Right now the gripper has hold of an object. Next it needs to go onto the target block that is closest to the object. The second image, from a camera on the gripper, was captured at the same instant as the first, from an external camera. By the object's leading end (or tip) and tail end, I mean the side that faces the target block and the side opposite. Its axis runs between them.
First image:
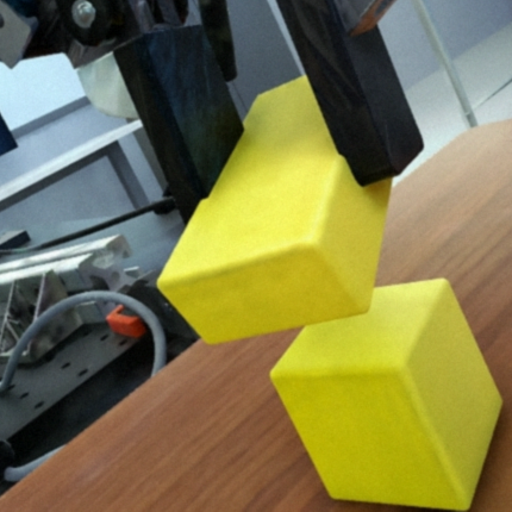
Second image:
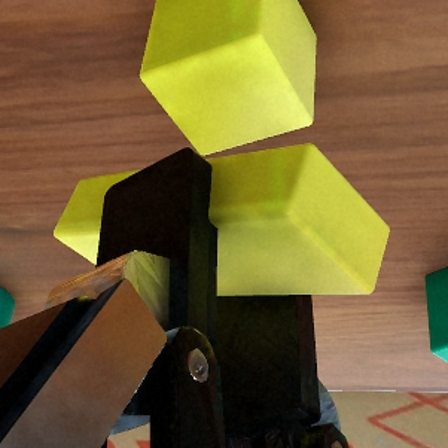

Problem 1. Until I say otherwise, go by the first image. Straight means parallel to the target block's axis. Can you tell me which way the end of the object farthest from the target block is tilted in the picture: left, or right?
Left
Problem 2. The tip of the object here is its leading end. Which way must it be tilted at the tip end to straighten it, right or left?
left
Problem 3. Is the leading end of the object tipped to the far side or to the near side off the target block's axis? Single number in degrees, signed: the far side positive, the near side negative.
+13
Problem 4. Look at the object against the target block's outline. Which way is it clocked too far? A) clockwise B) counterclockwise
B
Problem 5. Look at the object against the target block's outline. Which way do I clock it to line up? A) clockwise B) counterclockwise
A
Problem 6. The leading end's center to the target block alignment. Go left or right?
Left
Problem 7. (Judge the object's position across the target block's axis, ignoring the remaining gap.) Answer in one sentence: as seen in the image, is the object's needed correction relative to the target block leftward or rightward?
Its needed correction is leftward.
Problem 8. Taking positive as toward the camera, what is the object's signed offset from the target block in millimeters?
+1.6 mm
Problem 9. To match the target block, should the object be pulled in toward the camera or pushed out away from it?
Pushed out
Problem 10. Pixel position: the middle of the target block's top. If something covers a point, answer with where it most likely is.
(358, 323)
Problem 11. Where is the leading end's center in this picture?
(321, 209)
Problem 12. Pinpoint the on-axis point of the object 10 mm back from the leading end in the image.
(294, 166)
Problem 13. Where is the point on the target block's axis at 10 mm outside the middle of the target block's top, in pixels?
(336, 278)
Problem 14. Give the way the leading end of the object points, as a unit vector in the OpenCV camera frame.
[0.52, 0.77, 0.37]
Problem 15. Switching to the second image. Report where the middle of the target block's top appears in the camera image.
(227, 103)
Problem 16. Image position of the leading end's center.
(225, 200)
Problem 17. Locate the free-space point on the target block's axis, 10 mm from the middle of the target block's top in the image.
(223, 137)
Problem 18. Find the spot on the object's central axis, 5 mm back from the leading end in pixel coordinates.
(218, 221)
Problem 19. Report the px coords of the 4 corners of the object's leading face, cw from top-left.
(78, 176), (313, 139), (393, 227), (164, 243)
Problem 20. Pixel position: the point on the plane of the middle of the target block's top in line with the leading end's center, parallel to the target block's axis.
(236, 112)
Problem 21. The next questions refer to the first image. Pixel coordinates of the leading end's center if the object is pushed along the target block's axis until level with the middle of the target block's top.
(373, 320)
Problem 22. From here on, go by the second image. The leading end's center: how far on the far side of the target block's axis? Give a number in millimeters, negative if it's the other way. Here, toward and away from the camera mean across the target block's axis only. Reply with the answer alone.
+2.6
